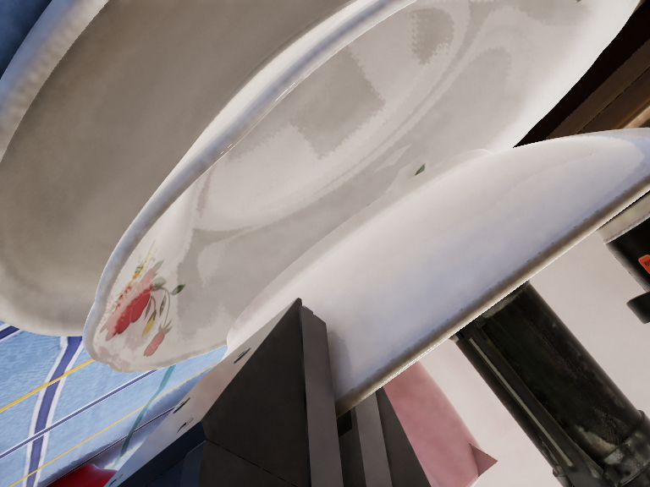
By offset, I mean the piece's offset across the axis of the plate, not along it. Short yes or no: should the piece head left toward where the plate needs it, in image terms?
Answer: No
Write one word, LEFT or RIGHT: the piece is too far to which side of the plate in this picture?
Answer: LEFT
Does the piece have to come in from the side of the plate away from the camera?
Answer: Yes
